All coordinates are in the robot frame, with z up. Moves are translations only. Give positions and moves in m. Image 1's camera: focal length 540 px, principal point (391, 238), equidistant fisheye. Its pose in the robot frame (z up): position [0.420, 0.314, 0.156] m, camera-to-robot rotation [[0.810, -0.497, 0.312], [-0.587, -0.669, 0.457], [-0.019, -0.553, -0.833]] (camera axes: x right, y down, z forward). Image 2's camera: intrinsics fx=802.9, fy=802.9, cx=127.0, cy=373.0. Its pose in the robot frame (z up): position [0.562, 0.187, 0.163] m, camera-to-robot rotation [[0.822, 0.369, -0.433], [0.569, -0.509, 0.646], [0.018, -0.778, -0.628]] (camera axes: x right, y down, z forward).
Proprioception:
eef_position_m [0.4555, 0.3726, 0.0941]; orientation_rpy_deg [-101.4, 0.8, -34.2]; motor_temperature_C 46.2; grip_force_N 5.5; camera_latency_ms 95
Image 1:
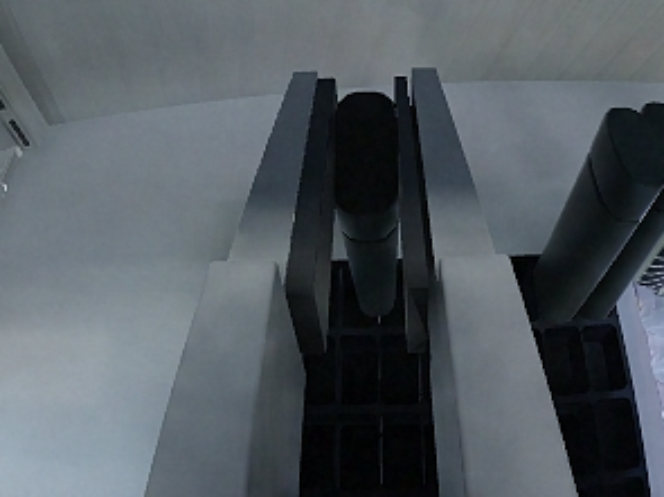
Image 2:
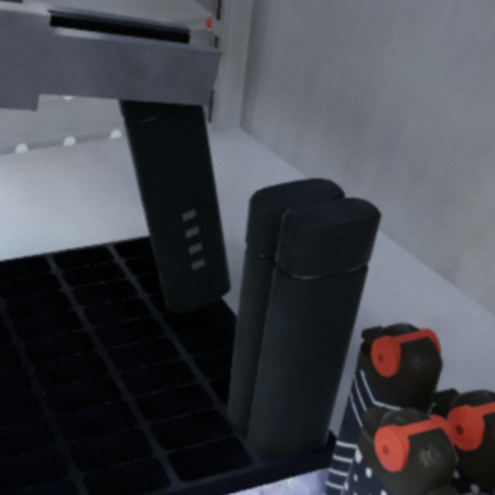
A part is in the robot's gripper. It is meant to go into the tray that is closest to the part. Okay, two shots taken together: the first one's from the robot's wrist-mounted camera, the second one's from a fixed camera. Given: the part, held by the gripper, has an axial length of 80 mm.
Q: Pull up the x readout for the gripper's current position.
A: 0.4555
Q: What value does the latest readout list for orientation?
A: [-101.4, 0.8, -34.2]
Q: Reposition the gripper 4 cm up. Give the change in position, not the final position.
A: [0.0000, 0.0000, 0.0400]
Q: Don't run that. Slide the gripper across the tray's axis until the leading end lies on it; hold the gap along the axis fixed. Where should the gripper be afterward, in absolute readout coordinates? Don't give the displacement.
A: [0.4542, 0.3697, 0.0941]
